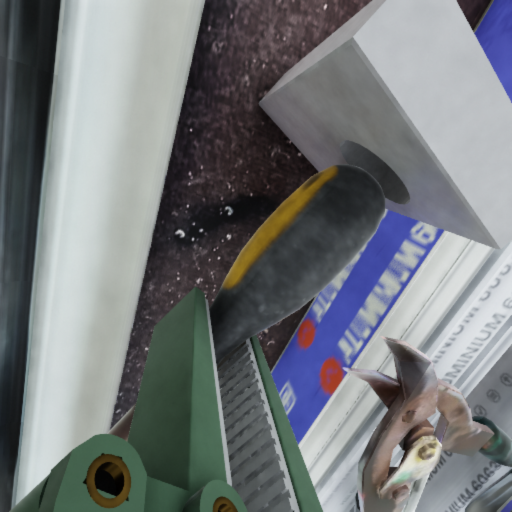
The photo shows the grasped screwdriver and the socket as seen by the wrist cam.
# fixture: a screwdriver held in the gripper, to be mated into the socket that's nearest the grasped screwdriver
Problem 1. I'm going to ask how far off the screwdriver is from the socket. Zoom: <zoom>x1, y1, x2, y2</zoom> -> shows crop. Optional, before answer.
<zoom>210, 70, 480, 340</zoom>
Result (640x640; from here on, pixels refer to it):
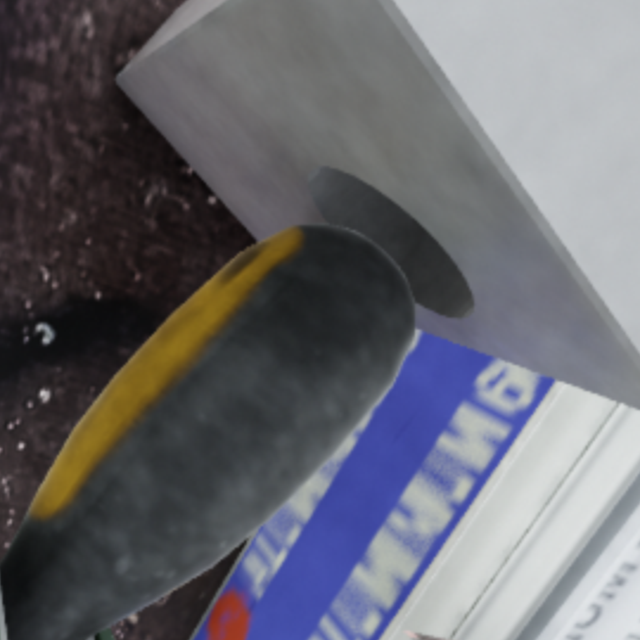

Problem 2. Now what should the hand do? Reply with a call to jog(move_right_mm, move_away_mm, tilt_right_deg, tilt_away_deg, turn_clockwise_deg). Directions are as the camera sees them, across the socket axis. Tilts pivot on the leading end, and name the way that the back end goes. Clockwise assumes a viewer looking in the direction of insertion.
jog(0.0, -5.4, -1, 5, 0)

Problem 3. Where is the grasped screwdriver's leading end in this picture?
[374, 256]

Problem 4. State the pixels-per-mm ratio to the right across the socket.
7.0

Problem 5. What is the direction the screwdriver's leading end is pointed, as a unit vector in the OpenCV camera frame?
[0.69, -0.72, -0.05]

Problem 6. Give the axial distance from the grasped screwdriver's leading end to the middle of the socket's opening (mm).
0.7 mm

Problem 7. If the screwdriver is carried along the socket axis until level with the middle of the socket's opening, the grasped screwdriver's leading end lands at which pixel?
[378, 252]
